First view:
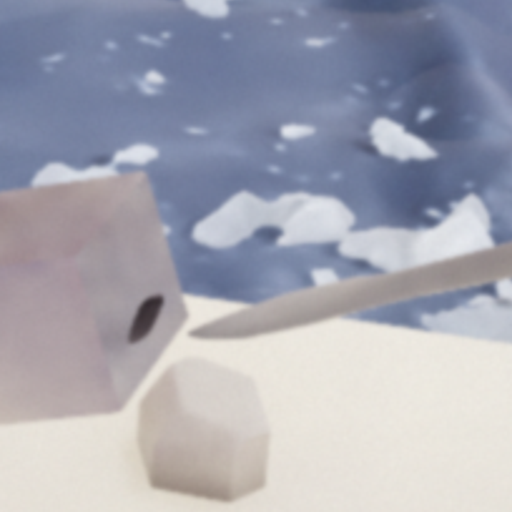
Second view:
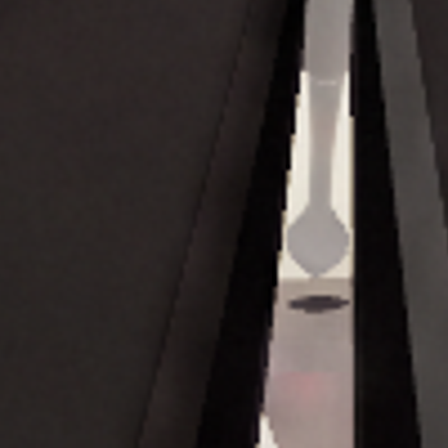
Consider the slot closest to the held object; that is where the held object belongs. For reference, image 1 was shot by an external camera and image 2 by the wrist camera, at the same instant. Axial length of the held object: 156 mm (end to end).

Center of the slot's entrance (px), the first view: x=145, y=317
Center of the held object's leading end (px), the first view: x=188, y=333
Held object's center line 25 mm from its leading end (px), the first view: x=462, y=273
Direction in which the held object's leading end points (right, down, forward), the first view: [-0.78, 0.22, 0.58]
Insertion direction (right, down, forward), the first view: [-0.91, 0.14, 0.40]
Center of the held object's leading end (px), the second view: x=315, y=277
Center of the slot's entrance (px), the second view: x=317, y=303
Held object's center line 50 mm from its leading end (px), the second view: x=327, y=53
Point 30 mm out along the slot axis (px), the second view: x=278, y=155
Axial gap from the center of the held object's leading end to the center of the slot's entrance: 3.2 mm
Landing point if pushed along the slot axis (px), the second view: x=319, y=291
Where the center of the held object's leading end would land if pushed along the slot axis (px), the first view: x=151, y=338
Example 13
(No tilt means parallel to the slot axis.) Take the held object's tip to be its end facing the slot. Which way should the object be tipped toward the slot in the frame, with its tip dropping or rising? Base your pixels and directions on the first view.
rising
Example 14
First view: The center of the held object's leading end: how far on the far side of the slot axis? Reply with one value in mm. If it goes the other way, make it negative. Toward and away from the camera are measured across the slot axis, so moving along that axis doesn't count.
0.6
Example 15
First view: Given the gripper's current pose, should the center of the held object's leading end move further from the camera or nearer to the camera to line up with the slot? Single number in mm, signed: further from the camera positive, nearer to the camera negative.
-0.6
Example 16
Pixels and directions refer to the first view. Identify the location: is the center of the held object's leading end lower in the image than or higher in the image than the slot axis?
Lower
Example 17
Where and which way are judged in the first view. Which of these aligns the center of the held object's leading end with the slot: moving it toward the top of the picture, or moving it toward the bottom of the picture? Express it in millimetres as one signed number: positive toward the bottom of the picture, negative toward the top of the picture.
-1.6
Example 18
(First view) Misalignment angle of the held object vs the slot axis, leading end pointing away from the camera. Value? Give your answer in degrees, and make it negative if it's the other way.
13
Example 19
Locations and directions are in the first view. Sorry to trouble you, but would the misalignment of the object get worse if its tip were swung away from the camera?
Yes
